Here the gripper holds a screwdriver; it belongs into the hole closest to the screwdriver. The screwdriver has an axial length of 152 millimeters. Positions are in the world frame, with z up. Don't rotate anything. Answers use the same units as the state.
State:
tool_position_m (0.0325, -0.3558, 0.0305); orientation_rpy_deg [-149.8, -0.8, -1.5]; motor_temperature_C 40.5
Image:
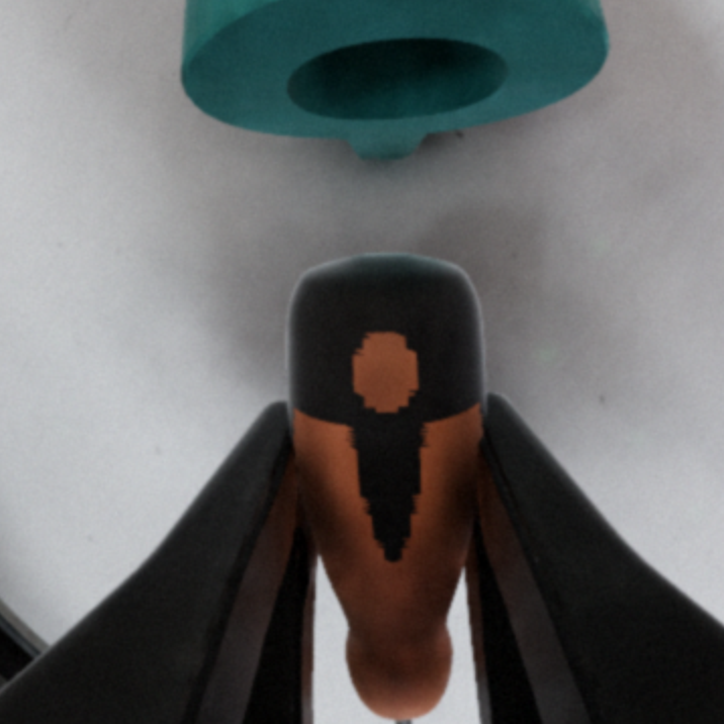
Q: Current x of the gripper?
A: 0.0325 m
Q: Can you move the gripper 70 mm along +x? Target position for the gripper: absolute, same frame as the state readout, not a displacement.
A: (0.1025, -0.3558, 0.0305)
